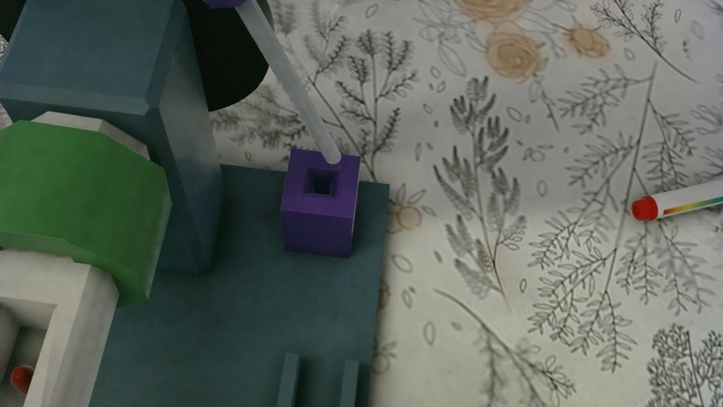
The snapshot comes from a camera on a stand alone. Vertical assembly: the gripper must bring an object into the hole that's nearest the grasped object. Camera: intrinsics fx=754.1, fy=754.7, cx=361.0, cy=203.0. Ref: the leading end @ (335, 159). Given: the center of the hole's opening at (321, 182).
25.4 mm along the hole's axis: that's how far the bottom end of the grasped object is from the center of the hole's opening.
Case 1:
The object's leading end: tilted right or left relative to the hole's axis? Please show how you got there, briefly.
Leading end at (335, 159)
50 mm back along its center line: (283, 70)
If it were straight, that would be at (339, 62)
The difference has a component of 56.0 px left
At about 3.72 px/mm, that's 56.0 / 3.72 = 15.1 mm
Its top leans asin(15.1 / 50) = 18° that way, so its leading end points right
So: Right
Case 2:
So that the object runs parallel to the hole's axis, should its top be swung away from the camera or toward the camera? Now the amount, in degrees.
Away, 2 deg
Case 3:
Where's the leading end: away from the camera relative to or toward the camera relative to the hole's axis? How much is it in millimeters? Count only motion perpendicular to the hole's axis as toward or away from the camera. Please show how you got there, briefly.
Leading end at (335, 159), hole at (321, 182)
Gap along the axis ≈ 25.4 mm
Pushed straight in, it lands at (333, 197)
Its miss has a component of 14.5 px toward the camera
Scale that way ≈ 2.44 px/mm
Offset = 14.5 / 2.44 = 5.9 mm
So: Toward, 5.9 mm
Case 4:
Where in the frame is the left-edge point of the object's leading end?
(328, 160)
